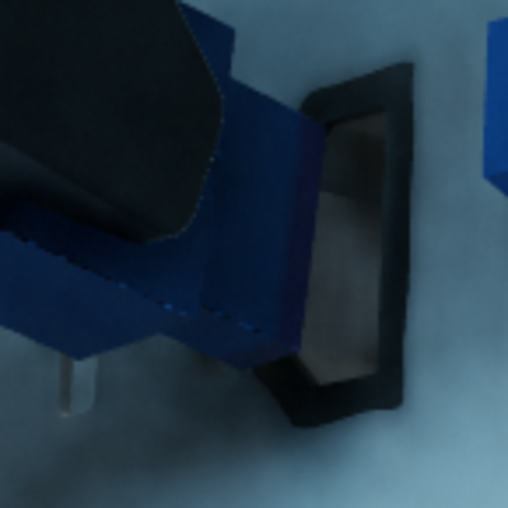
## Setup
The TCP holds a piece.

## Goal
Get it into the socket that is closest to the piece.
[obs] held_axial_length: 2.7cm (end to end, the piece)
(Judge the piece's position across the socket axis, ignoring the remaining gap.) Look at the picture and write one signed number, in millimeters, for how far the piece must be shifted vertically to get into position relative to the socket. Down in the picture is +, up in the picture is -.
-1 mm
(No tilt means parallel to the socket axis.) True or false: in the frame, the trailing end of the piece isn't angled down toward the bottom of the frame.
True
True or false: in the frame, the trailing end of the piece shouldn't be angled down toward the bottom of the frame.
False
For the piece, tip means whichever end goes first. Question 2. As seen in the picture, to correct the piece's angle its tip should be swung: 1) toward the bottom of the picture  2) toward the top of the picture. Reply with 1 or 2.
2
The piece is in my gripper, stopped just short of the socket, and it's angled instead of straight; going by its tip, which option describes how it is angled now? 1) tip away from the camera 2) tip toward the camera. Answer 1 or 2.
2
